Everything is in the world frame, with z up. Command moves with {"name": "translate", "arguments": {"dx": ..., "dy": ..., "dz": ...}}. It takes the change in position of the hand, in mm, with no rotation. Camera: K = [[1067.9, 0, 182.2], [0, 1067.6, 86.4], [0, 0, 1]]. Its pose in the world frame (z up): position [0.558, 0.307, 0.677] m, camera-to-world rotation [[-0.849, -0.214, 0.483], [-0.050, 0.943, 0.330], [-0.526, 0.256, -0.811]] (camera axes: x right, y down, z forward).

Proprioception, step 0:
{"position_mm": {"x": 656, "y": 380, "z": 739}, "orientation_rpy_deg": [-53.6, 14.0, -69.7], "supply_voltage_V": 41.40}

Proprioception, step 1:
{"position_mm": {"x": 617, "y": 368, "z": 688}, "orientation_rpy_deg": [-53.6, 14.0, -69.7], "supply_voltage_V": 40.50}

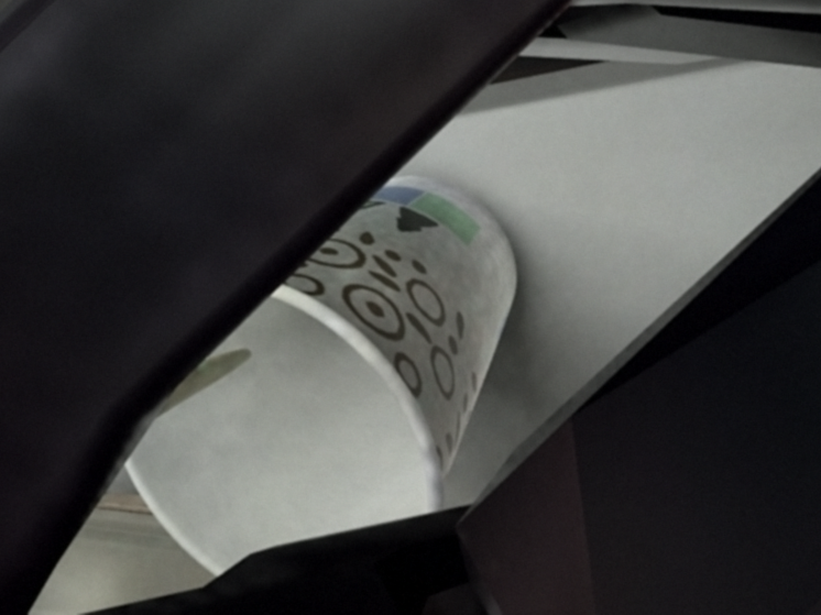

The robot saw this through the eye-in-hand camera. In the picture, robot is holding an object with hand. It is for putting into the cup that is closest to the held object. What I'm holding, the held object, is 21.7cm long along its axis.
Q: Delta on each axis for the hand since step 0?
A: {"x": -39, "y": -12, "z": -51}
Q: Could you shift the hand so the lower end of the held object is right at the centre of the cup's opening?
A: {"name": "translate", "arguments": {"dx": -3, "dy": 28, "dz": -5}}
